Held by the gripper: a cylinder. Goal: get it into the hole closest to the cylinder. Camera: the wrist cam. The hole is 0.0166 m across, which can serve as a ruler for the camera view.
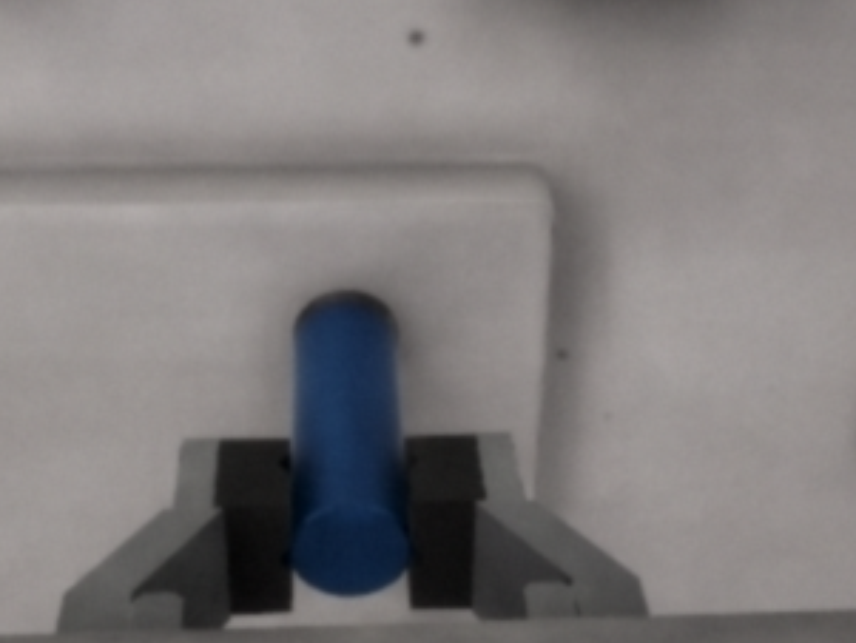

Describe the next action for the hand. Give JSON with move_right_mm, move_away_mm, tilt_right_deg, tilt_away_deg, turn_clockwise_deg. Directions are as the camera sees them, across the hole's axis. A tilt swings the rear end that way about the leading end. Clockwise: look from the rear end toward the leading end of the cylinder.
{"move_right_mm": 0.2, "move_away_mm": 0.1, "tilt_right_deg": 0, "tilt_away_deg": -1, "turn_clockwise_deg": 0}

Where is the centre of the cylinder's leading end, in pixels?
x=344, y=342

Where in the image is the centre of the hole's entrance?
x=346, y=336

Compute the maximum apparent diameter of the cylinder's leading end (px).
101 px

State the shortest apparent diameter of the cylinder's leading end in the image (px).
84 px

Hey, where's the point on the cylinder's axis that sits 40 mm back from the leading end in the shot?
x=350, y=506

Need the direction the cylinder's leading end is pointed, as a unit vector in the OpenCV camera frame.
[-0.05, -0.50, 0.86]
